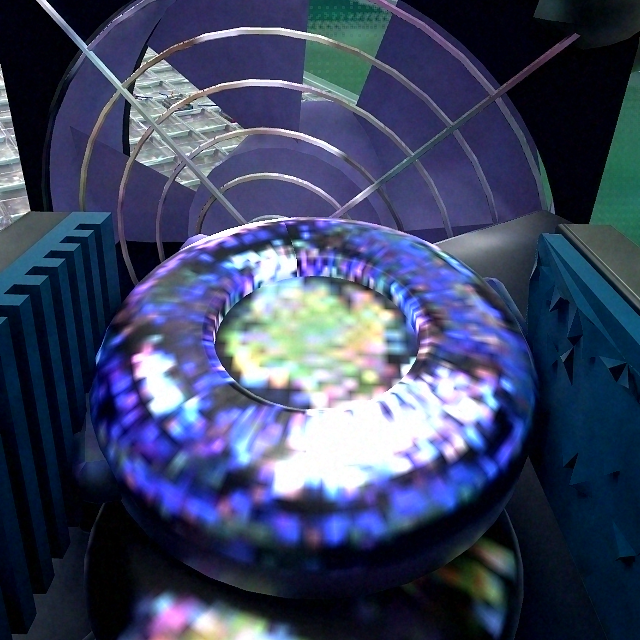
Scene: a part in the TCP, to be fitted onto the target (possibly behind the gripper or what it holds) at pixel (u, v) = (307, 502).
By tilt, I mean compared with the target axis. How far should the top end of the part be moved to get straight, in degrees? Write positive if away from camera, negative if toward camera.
+11°

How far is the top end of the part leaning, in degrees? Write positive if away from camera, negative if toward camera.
-11°

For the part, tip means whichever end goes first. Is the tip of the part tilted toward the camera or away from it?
away

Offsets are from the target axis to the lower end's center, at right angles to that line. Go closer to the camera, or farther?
Closer.

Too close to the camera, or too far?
Too far.

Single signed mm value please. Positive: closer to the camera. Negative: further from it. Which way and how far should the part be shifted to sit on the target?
9.7
